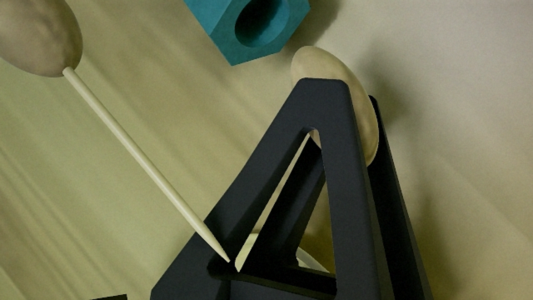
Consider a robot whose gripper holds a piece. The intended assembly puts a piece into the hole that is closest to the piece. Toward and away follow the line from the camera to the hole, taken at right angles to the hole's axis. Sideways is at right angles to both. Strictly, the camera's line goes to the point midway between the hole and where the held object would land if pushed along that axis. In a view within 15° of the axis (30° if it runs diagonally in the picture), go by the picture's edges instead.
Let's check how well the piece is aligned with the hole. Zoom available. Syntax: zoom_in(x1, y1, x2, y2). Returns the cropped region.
zoom_in(180, 0, 340, 160)
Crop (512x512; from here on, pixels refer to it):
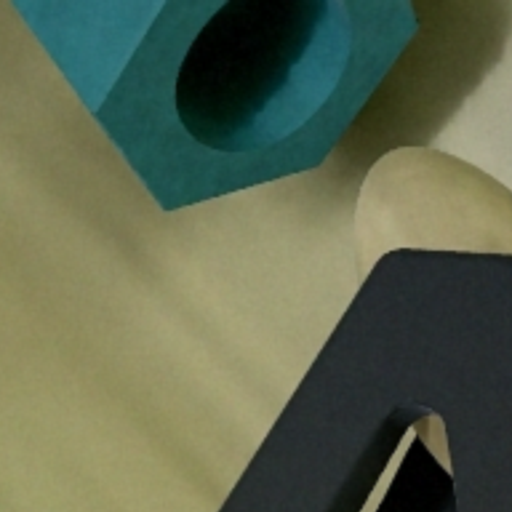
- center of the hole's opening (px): (264, 68)
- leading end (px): (389, 155)
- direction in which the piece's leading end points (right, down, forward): [-0.44, -0.88, 0.20]
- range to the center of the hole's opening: 19.2 cm
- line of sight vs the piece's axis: 71.0 deg
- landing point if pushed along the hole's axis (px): (274, 16)
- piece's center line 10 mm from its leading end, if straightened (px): (444, 221)

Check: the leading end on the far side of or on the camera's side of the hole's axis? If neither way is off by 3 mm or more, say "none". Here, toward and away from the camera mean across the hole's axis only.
camera's side

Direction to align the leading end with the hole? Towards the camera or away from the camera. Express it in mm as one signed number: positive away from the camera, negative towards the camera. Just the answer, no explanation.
5

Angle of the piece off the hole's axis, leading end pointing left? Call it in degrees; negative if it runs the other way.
-10.5

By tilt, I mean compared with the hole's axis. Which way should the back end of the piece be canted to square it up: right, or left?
It should be canted right.

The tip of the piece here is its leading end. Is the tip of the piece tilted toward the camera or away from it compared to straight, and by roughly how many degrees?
Toward the camera, 15.6°

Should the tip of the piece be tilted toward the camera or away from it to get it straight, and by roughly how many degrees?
Away from the camera, 15.6°
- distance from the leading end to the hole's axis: 7 mm
